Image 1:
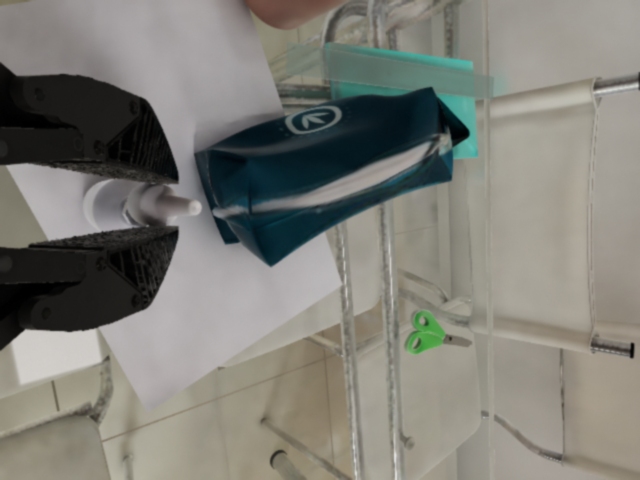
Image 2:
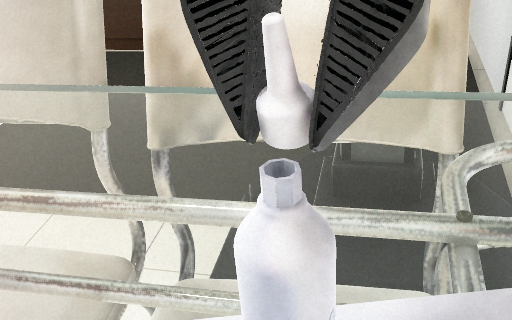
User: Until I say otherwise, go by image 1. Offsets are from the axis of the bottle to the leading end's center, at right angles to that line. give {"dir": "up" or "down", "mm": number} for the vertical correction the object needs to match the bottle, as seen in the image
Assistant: {"dir": "down", "mm": 4.5}
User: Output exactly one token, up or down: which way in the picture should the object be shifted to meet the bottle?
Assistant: down
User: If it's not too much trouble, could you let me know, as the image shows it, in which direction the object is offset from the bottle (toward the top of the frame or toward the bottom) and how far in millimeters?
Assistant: Toward the top of the frame, 4.5 mm
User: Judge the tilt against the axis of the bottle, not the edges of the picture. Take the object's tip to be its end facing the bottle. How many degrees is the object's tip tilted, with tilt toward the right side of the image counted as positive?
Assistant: -15°
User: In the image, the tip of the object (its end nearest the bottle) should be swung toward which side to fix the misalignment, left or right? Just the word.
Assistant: right
